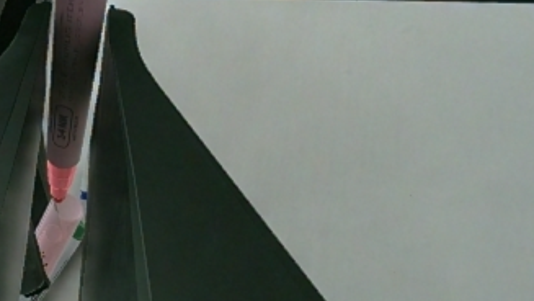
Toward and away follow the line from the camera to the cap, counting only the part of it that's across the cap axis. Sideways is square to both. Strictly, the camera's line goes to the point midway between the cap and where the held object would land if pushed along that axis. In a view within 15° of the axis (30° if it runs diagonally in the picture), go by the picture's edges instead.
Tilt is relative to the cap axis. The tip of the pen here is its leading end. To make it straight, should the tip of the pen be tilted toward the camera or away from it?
The tip should be tilted 14° toward the camera.
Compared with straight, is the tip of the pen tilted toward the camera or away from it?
The tip is tilted 14° away from the camera.
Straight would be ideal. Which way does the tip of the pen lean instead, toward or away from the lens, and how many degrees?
Away from the lens, 14°
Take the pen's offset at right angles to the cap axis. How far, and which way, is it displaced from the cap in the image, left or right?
4 mm left
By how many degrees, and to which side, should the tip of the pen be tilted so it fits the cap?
11° to the left
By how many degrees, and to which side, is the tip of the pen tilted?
11° to the right
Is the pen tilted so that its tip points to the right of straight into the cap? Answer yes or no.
yes
